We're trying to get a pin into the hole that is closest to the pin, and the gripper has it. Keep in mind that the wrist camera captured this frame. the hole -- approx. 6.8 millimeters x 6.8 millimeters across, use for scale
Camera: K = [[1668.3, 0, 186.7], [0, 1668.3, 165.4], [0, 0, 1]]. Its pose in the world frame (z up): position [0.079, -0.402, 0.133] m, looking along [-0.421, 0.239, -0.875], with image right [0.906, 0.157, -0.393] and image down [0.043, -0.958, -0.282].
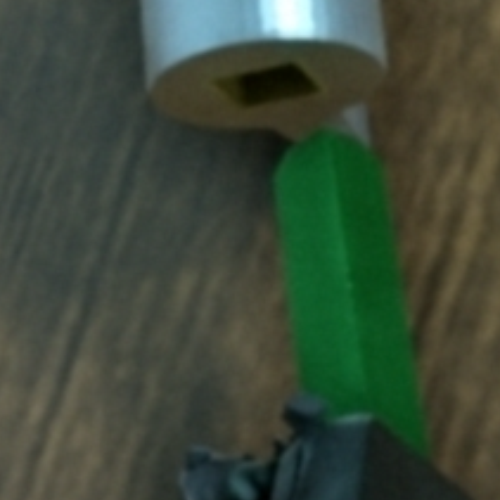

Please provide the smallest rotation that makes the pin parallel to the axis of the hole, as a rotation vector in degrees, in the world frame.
[9, 2, -5]
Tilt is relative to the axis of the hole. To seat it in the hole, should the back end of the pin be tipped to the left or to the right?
left
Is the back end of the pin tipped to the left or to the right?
right
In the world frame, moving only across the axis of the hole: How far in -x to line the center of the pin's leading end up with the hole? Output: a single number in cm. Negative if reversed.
0.36
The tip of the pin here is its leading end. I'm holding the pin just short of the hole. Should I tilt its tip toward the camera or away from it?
Toward the camera.
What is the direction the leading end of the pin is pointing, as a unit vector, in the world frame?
[-0.32, 0.93, -0.16]
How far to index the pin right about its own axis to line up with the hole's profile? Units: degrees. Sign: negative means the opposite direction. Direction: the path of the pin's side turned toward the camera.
28
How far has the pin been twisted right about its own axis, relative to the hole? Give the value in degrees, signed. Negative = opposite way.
-28
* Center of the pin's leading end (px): (323, 142)
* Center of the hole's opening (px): (267, 86)
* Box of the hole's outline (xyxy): [209, 61, 323, 109]
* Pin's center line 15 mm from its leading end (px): (349, 324)
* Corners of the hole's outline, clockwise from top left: (209, 80), (294, 61), (323, 91), (241, 109)
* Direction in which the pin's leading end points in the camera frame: [-0.08, -0.86, 0.50]
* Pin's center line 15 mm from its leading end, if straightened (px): (343, 337)
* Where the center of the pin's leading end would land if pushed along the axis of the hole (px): (317, 80)
